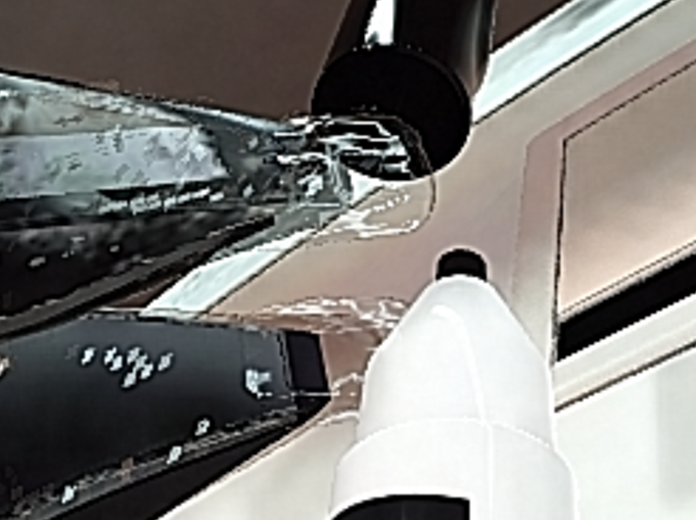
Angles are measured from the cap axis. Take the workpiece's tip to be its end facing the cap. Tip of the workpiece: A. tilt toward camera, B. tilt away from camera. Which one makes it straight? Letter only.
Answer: B
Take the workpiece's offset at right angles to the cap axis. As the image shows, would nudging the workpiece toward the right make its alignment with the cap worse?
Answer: Yes
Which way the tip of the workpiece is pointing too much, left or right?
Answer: It points too much to the left.
